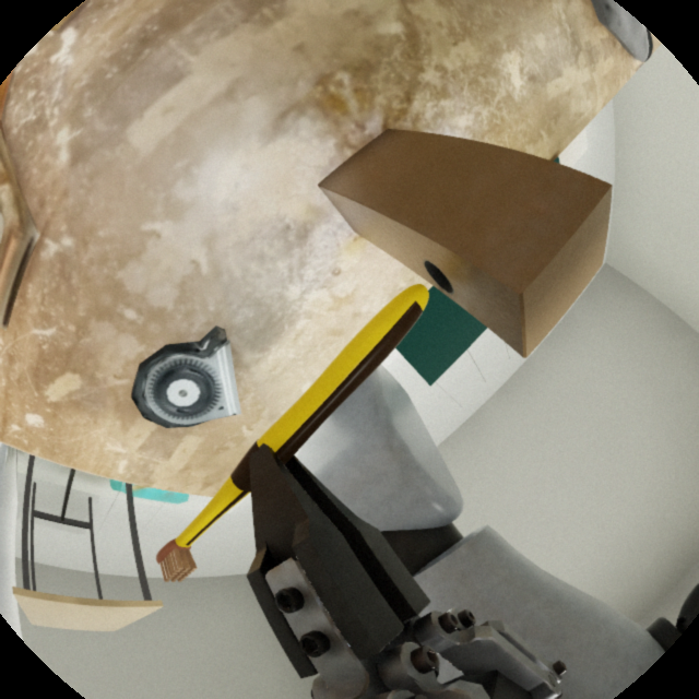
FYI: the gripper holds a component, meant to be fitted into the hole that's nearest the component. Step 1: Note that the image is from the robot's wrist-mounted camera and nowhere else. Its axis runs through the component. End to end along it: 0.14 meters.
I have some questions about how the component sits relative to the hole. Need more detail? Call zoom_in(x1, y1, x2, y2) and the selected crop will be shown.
zoom_in(290, 190, 480, 380)
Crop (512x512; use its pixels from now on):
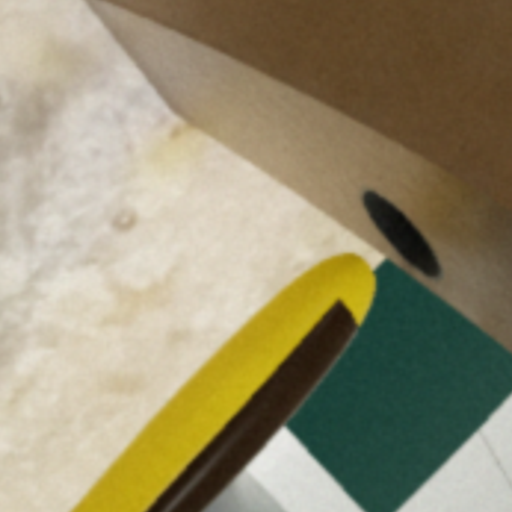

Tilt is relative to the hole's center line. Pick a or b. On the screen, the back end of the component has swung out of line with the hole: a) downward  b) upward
a

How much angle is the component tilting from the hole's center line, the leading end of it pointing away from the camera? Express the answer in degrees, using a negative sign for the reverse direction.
7

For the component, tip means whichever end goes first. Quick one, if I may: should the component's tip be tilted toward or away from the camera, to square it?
Toward
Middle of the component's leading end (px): [364, 265]
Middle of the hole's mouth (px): [401, 234]
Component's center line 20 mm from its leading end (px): [238, 401]
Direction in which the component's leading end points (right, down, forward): [0.68, -0.73, 0.01]
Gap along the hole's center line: 0.005 m
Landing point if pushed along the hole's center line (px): [399, 232]
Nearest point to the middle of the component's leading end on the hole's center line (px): [366, 267]
